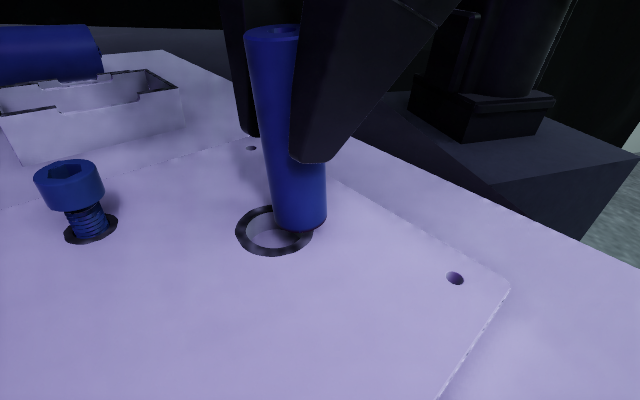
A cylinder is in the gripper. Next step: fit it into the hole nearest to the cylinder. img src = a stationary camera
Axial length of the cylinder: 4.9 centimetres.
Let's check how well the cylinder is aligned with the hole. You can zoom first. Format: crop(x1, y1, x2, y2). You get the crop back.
crop(120, 0, 470, 350)
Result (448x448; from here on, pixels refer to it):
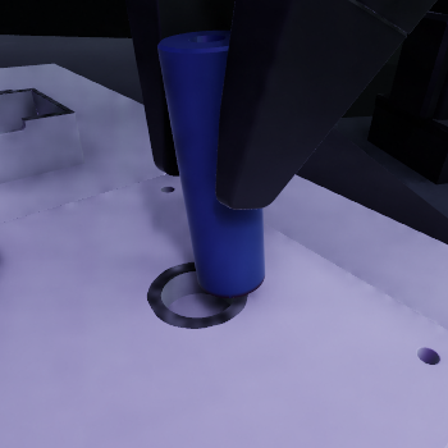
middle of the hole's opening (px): (198, 291)
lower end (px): (231, 276)
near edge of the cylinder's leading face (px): (232, 299)
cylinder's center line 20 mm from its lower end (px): (223, 200)
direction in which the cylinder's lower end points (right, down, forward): [0.04, 0.79, 0.61]
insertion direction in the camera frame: [-0.06, 0.81, 0.58]
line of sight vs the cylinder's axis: 50°
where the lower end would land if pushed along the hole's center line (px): (231, 281)
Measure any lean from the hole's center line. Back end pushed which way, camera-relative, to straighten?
Away from the camera.
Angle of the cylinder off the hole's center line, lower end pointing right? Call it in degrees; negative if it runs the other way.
6
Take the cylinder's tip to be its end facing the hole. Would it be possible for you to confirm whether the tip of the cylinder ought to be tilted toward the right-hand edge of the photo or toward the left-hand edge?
It ought to be tilted toward the left-hand edge.
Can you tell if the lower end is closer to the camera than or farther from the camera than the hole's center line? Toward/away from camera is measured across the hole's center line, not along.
farther
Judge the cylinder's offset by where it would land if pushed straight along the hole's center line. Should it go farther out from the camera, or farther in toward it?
Farther in toward the camera, 3.4 mm.
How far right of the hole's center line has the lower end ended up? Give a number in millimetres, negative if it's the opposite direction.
7.4
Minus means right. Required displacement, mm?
7.4 mm
